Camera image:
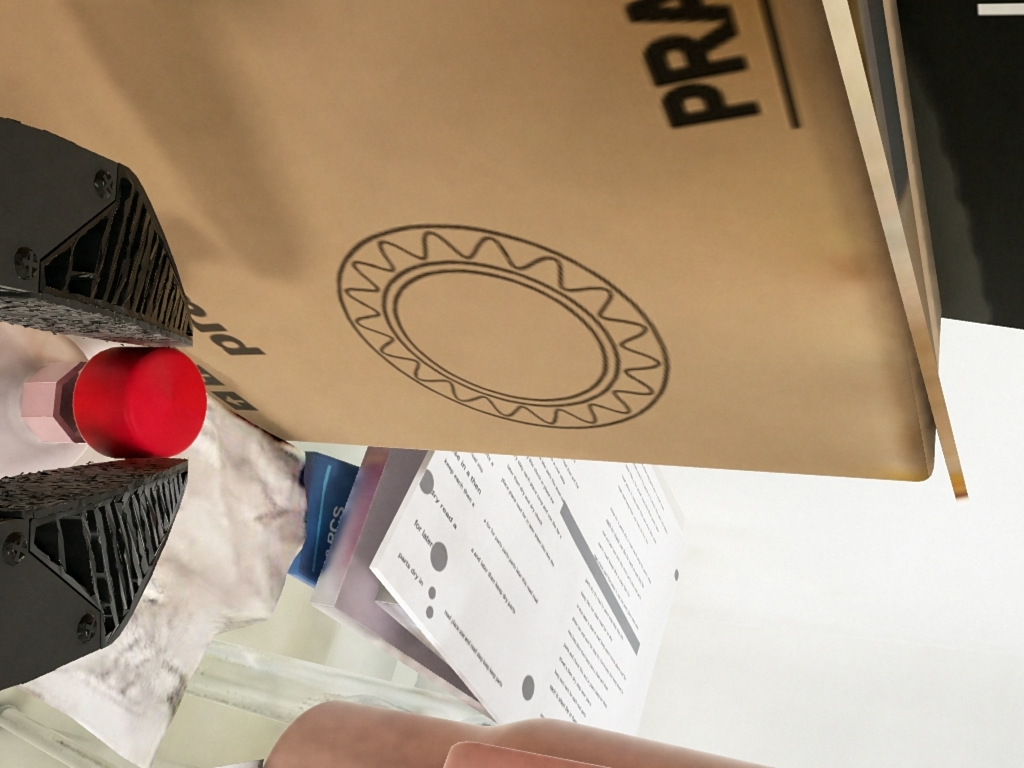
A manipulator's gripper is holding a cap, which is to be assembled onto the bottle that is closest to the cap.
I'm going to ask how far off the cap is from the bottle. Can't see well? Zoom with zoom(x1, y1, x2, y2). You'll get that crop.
zoom(0, 300, 180, 480)
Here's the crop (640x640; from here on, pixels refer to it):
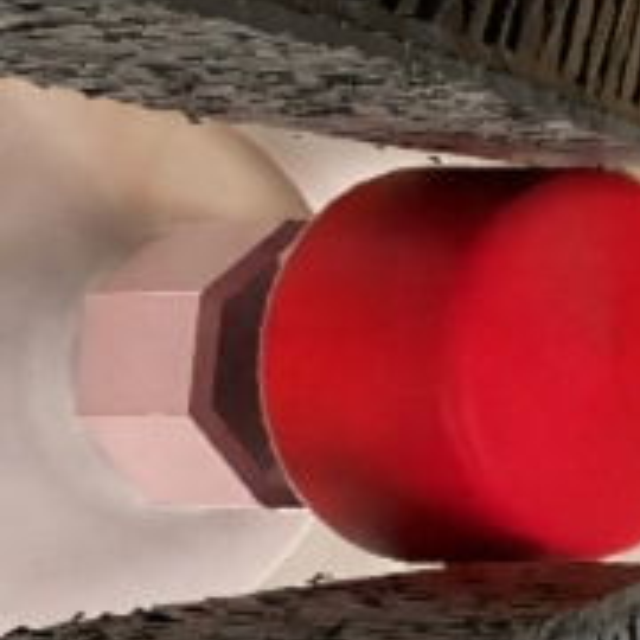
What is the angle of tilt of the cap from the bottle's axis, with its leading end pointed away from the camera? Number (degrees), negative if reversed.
-8.8
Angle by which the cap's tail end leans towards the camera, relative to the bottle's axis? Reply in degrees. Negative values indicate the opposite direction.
-8.8
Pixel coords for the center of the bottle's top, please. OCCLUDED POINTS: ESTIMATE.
x=332, y=365
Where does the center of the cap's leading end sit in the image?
x=411, y=364
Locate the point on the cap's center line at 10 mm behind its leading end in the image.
x=539, y=364
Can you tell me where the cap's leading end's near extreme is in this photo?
x=243, y=363
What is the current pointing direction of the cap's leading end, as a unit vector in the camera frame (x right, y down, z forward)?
[-0.93, 0.01, 0.37]
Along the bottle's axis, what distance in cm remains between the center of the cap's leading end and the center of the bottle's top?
0.73 cm
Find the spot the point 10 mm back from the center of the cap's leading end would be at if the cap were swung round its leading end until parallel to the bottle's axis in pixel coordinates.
x=517, y=365
